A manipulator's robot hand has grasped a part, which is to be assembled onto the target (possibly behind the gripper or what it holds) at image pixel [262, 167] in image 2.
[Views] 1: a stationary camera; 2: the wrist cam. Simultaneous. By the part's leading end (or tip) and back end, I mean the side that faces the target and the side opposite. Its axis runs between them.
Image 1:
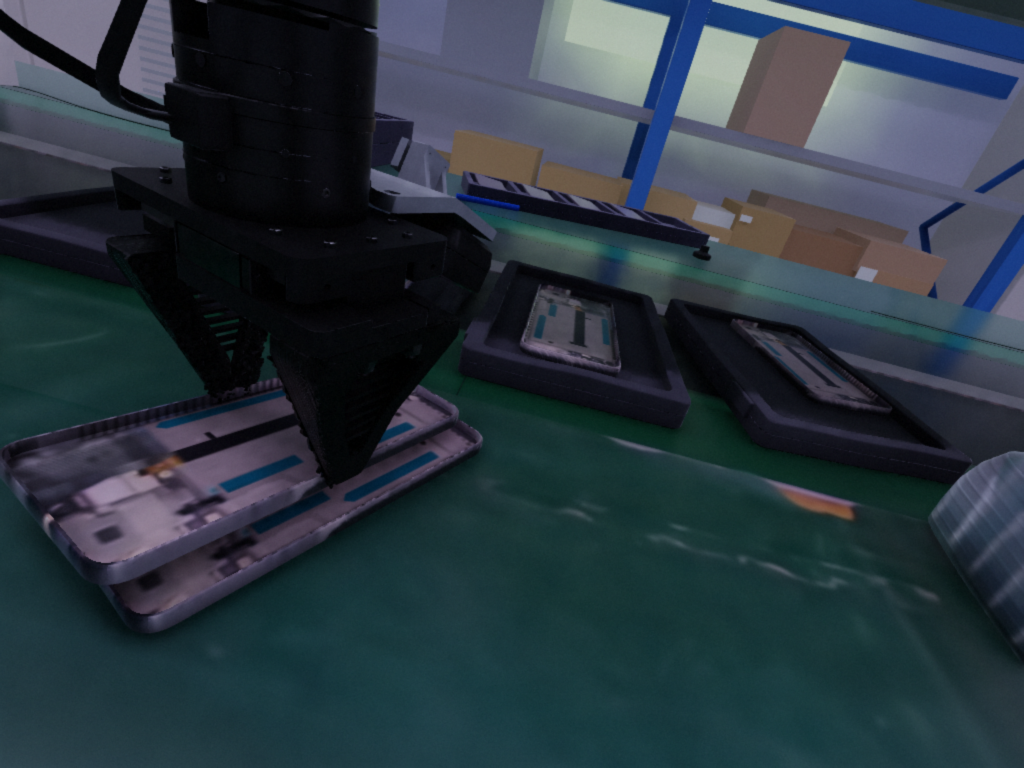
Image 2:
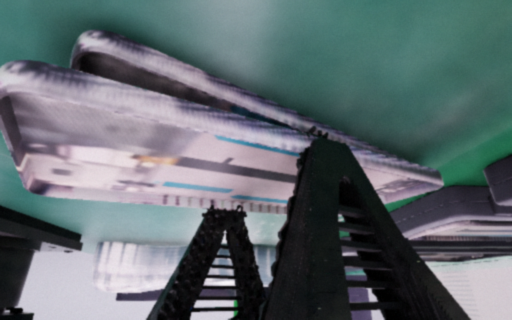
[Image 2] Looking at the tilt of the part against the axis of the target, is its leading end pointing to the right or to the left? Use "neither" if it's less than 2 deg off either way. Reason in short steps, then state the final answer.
Leading end at (261, 172)
10 mm back along its center line: (262, 194)
If it were straight, that would be at (261, 194)
The difference has a component of 1.3 px to the right
At about 2.35 px/mm, that's 1.3 / 2.35 = 0.6 mm
Its back end leans asin(0.6 / 10) = 3° that way, so its leading end points to the left
=> left
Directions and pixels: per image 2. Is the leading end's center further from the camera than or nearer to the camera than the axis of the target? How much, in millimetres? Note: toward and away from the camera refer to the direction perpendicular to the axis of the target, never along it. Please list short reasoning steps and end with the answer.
Image 2: leading end at (261, 172), target at (262, 167)
Image 1: leading end at (280, 440), target at (310, 459)
Let g be the gap along the axis, d the offset away from image 2's camera, and s the offset to the right in image 2
s ≈ -0.6 mm
In image 2 it looks 2.4 mm out along the axis: 0.92 g + 0.39 d = 2.4
In image 1 it looks -12.6 mm across the axis (right is positive): 0.95 d + 0.3 s = -12.6
Solving: g = 8.2 mm, d = -13.1 mm
=> 13.1 mm nearer
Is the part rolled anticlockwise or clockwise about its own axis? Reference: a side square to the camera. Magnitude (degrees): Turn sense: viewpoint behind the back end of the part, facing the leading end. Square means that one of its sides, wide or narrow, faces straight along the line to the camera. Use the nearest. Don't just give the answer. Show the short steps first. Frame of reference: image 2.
Across its leading end, its midline runs from (18, 133) to (378, 192)
Square to the camera, that would run from (74, 186) to (451, 159)
So it's rolled about 34° clockwise
=> 34 deg clockwise
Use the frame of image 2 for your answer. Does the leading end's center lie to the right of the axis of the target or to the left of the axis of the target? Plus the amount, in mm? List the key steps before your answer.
Leading end at (261, 172), target at (262, 167)
Gap along the axis ≈ 8.2 mm
Pushed straight on, it lands at (260, 156)
Its miss has a component of 1.3 px to the left
Scale that way ≈ 2.11 px/mm
Offset = 1.3 / 2.11 = 0.6 mm
=> 0.6 mm left
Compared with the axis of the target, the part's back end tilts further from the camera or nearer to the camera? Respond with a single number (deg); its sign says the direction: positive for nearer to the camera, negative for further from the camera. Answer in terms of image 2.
-1
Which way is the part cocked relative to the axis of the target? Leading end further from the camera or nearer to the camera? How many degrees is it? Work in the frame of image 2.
1 deg nearer
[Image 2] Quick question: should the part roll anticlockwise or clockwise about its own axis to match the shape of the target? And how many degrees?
3 deg clockwise
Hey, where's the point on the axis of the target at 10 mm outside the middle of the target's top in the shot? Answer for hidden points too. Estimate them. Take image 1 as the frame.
(311, 441)
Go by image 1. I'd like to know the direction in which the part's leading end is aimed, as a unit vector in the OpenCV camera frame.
[-0.24, 0.88, 0.41]
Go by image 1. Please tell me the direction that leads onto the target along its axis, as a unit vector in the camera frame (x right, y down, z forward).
[-0.22, 0.86, 0.46]
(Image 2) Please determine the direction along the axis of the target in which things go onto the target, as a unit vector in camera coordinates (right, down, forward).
[-0.01, -0.91, 0.42]
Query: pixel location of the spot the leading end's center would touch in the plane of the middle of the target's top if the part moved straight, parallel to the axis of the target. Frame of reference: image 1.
(280, 455)
